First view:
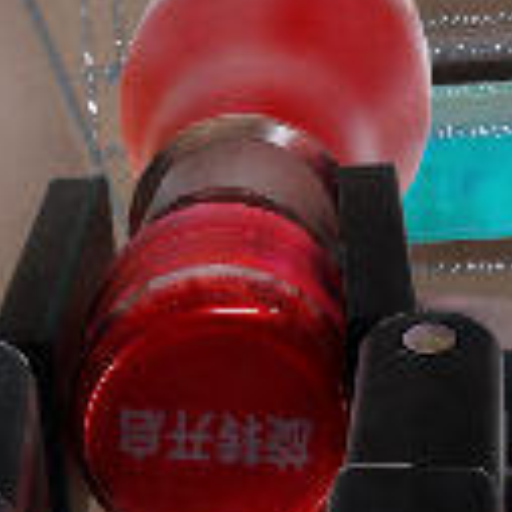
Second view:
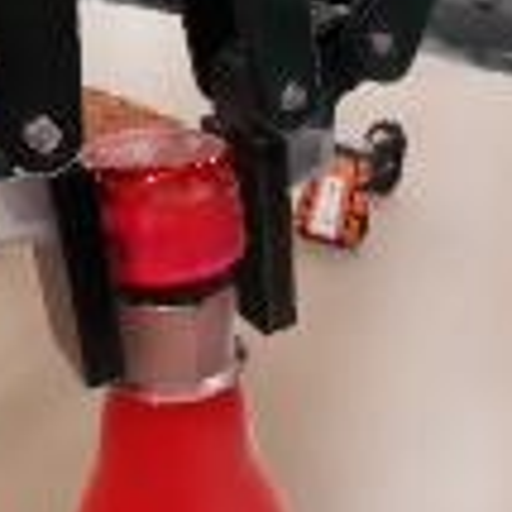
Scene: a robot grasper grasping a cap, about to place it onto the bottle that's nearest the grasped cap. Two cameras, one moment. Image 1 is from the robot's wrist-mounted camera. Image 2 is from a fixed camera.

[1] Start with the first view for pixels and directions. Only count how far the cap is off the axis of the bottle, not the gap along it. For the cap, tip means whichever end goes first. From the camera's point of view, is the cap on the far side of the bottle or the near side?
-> The far side

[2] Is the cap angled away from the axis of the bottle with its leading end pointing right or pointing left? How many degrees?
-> Left, 5 deg

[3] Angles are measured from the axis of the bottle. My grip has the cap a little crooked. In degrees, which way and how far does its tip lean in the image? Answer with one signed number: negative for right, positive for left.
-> 5°

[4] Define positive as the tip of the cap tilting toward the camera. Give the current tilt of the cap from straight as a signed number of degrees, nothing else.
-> 4

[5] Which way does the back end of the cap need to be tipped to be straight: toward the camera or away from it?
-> The back end needs to be tipped toward the camera.
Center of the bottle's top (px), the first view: (228, 293)
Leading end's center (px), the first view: (223, 327)
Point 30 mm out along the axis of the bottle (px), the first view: (193, 439)
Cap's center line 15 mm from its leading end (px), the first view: (217, 410)
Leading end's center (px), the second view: (167, 250)
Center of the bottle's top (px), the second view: (170, 275)
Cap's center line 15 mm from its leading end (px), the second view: (155, 170)
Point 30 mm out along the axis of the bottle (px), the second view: (164, 113)
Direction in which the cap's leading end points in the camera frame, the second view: [-0.02, 0.85, 0.52]
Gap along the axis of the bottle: 4 mm
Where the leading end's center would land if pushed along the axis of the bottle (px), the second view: (168, 271)
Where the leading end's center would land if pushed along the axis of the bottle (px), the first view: (227, 309)
